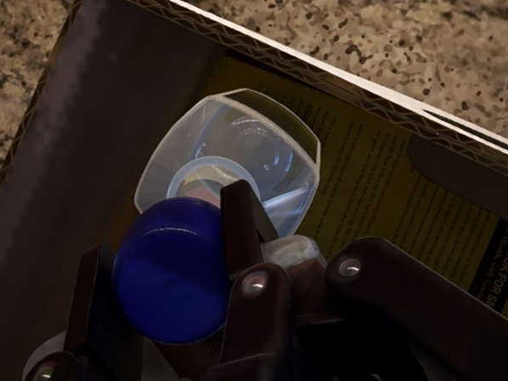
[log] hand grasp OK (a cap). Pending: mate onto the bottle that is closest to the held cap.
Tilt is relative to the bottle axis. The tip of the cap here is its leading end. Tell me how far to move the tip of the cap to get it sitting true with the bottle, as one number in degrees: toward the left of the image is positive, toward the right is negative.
-4°

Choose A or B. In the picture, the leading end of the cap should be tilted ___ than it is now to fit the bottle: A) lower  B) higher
A

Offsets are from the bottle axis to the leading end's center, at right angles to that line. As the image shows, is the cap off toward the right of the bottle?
Yes

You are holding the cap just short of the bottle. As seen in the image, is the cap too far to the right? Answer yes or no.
Yes

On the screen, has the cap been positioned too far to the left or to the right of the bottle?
It has been positioned too far to the right.
